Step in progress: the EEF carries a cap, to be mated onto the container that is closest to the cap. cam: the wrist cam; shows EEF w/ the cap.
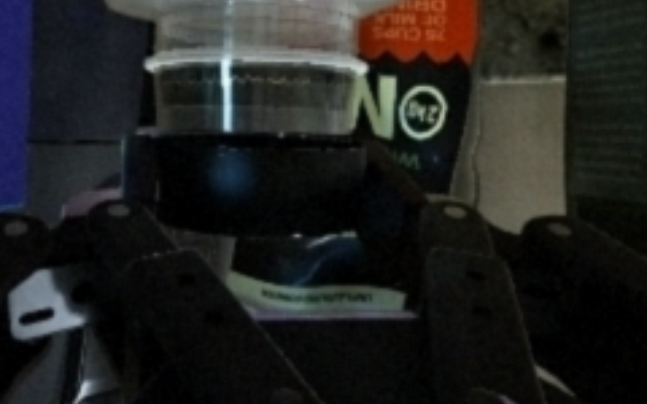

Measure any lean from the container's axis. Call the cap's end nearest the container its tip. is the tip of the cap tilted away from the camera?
no

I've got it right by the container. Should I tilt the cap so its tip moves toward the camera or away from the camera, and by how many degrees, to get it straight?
Tip away from the camera, 3°
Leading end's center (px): (255,141)
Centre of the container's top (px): (252,132)
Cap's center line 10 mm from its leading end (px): (253,180)
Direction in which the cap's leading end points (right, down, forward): [0.03, -1.00, -0.05]
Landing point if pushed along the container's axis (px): (255,132)
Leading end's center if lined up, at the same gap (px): (252,141)
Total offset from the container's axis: 0.9 mm
